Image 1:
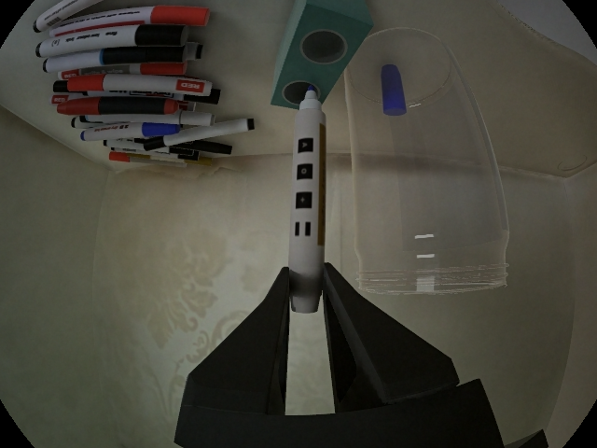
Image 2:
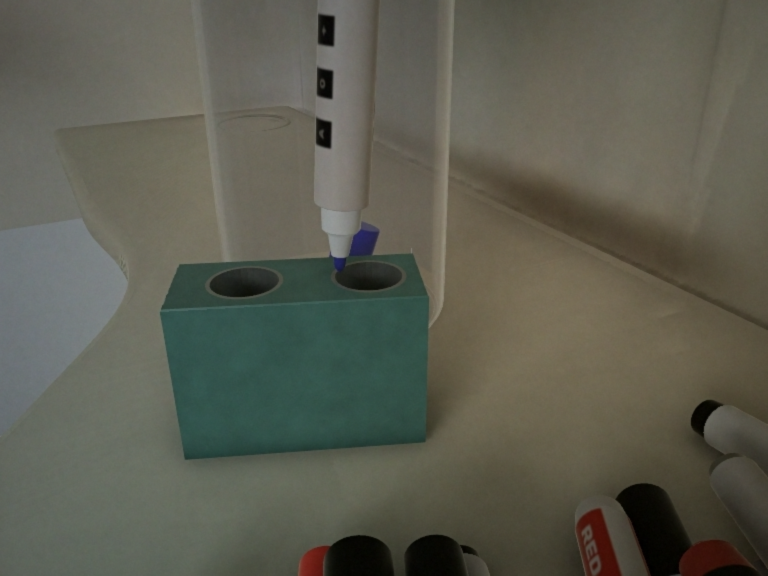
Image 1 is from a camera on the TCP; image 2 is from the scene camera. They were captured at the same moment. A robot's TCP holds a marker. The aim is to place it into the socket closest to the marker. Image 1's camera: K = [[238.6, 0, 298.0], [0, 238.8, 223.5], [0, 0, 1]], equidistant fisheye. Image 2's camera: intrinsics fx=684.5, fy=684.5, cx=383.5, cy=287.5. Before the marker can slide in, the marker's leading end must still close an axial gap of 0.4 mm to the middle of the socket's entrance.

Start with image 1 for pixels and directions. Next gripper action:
Tilt the marker's tail end 4° nearer to the camera, pivoting on its leading end. Move the marker 6.0 mm to the left and 7.8 mm further from the camera. Then guide it straight in.
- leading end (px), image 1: (311, 85)
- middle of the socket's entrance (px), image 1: (301, 93)
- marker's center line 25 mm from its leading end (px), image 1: (310, 119)
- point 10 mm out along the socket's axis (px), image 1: (300, 105)
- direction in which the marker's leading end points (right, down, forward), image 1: [0.04, -0.99, 0.14]
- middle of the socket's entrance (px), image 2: (368, 275)
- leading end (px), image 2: (339, 271)
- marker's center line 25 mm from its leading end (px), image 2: (342, 197)
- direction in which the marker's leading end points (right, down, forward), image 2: [-0.06, 0.91, 0.42]
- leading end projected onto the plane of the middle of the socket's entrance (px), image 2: (339, 272)
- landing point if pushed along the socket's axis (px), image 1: (311, 85)
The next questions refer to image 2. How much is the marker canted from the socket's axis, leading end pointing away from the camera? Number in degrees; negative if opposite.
-1
